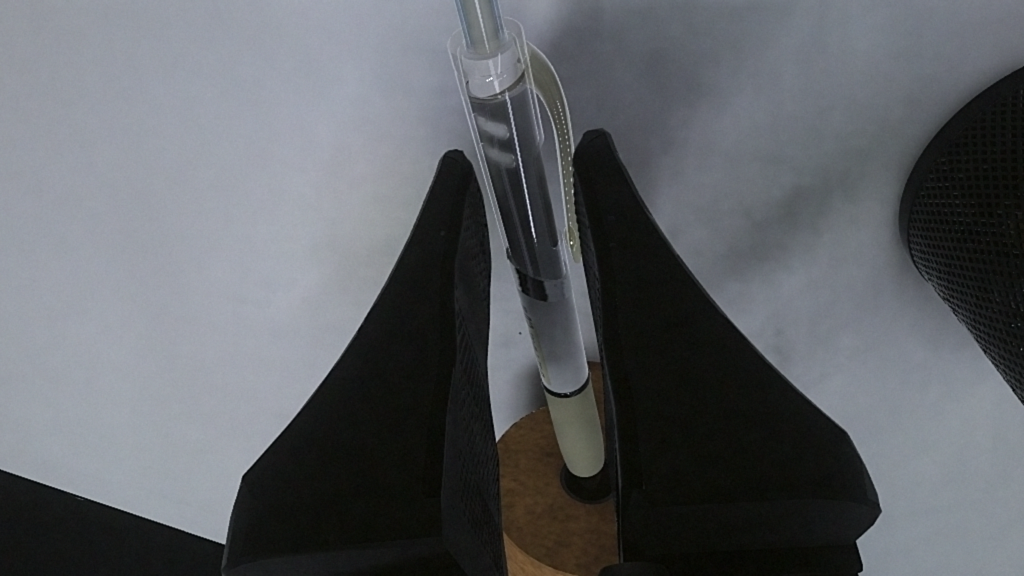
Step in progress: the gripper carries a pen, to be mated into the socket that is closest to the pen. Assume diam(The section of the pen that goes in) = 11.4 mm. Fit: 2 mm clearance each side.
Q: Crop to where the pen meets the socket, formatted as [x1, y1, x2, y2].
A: [490, 376, 690, 576]
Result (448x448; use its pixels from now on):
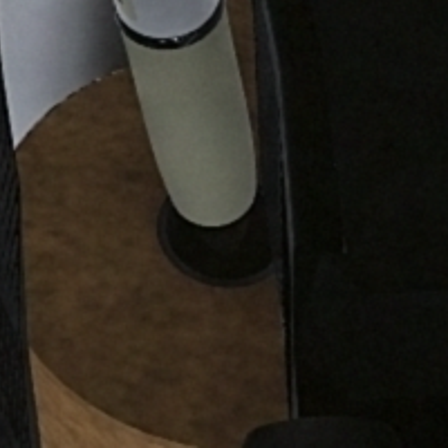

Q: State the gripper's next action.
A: Tilt the pen's back end 9° right and 11° away from the camera, pivoting on its leading end. Shift the pen 2.8 mm away from the camera. Then push it straight in.
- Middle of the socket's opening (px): (224, 229)
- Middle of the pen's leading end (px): (226, 241)
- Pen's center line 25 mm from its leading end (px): (202, 144)
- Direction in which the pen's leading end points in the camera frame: [0.19, 0.67, 0.71]
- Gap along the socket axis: 1.1 mm
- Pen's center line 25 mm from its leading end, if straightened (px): (237, 113)
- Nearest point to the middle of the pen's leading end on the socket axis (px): (224, 223)
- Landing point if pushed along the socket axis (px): (225, 247)
